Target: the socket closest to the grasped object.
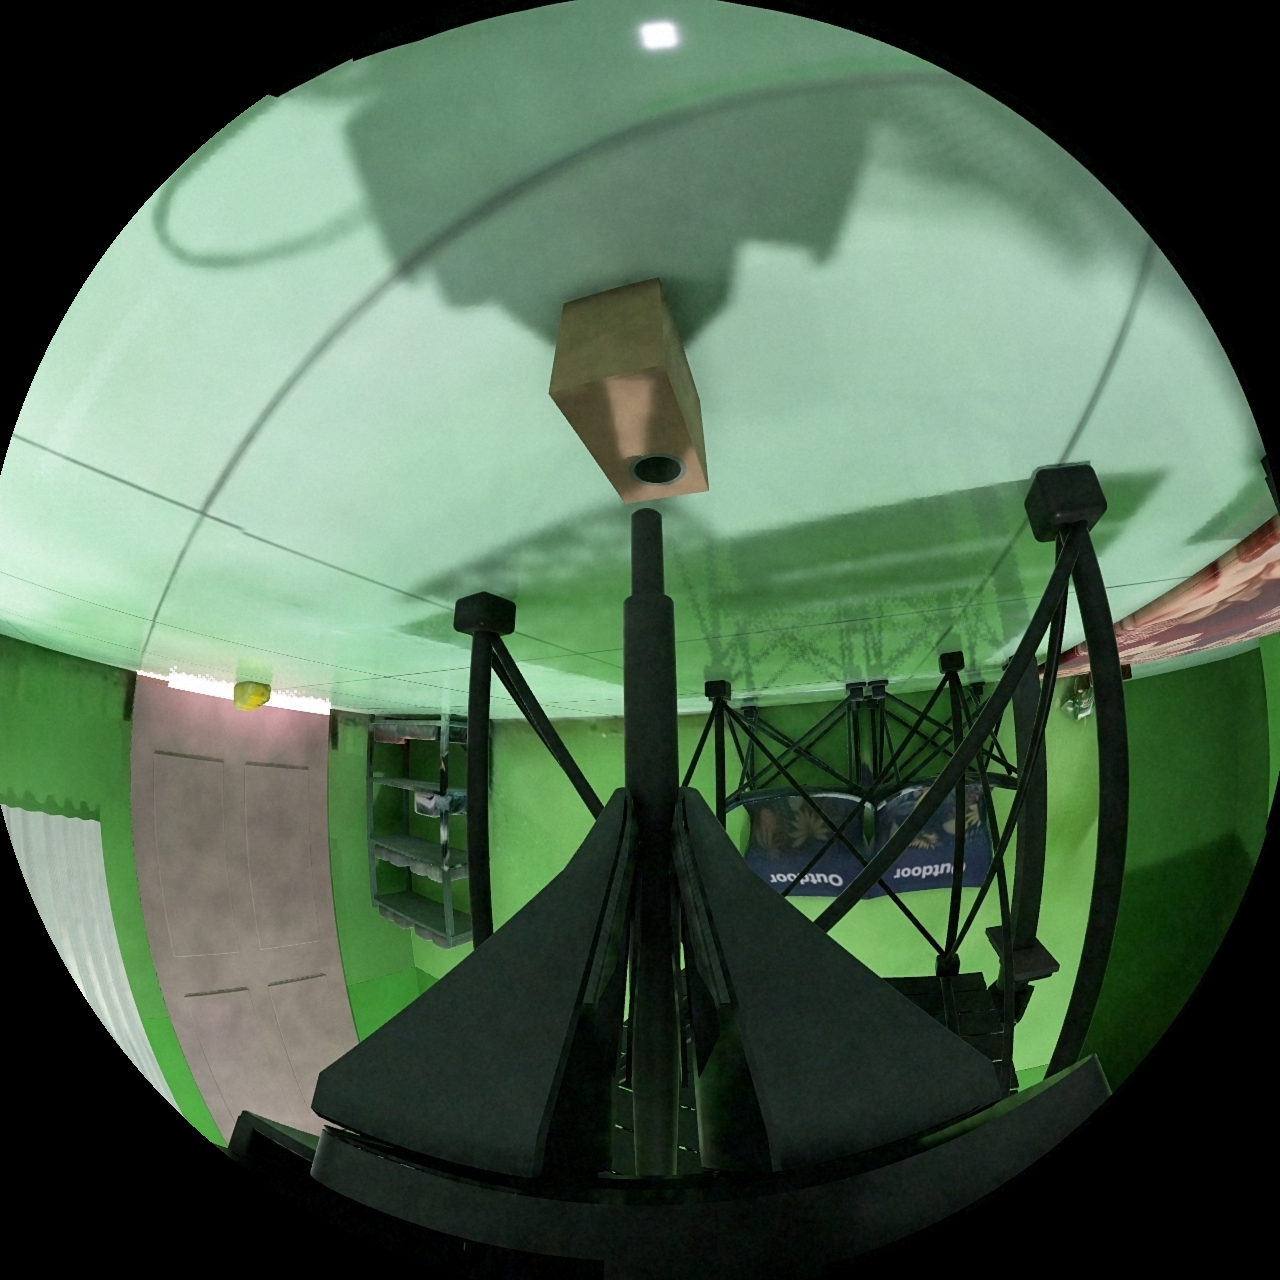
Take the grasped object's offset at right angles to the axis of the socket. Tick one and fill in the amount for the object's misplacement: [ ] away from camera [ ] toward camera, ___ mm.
Toward camera, 3.0 mm
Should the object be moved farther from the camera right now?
Yes
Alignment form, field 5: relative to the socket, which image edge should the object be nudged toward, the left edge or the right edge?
Right edge
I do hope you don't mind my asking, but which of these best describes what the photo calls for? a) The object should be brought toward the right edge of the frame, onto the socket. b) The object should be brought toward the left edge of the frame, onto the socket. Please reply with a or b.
a
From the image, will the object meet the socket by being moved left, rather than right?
No
